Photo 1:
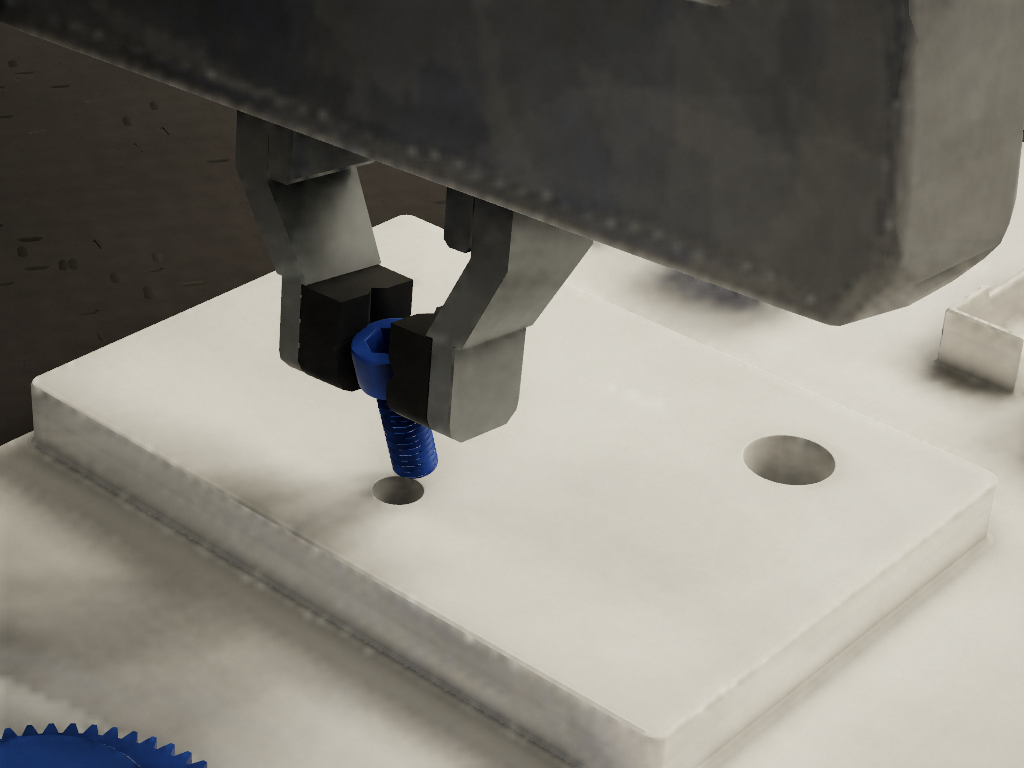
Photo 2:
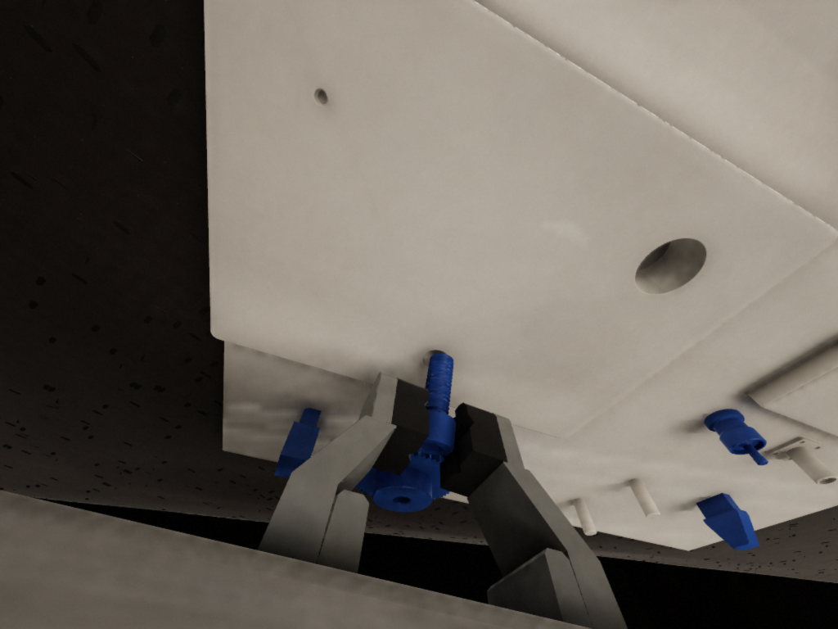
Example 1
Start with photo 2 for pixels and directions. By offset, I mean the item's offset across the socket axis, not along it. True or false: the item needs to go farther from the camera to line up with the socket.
True
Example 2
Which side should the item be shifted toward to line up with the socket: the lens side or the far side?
the far side
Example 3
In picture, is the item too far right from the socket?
Yes
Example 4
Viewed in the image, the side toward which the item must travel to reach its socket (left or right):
Left
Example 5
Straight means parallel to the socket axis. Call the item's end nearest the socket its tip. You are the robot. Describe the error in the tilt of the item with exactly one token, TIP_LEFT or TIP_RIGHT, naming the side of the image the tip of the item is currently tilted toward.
TIP_RIGHT
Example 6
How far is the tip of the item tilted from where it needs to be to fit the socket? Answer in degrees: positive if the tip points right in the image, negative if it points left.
+9°
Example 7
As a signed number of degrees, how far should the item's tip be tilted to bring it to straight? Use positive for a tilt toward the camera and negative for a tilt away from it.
-11°
